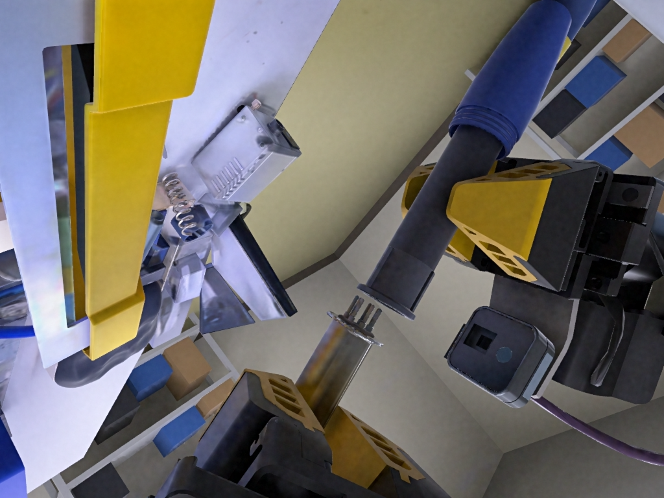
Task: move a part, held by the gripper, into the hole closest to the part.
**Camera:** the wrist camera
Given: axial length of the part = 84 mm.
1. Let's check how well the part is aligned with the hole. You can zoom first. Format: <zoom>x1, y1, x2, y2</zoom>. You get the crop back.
<zoom>290, 220, 480, 410</zoom>
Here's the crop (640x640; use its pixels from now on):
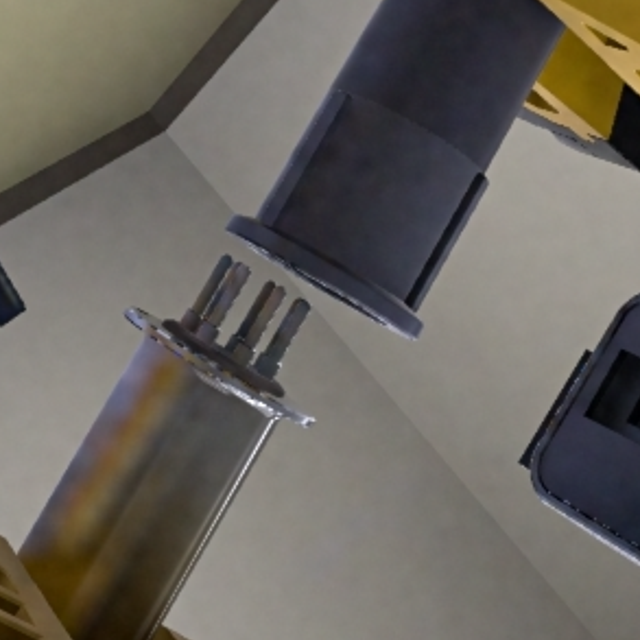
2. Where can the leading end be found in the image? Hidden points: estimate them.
x=269, y=279
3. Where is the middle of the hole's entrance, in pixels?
x=318, y=285
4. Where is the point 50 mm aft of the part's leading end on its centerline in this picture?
x=76, y=610
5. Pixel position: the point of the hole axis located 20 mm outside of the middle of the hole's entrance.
x=244, y=412
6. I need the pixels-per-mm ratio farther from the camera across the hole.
0.3
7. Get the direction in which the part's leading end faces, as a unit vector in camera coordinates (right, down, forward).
[0.51, -0.86, 0.07]
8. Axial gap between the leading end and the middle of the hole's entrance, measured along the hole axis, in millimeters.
2.9 mm
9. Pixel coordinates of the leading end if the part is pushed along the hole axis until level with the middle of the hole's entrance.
x=280, y=260
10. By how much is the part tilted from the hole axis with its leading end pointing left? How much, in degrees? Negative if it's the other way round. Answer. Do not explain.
0.0
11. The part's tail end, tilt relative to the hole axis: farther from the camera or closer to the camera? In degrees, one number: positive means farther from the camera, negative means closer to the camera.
1.1
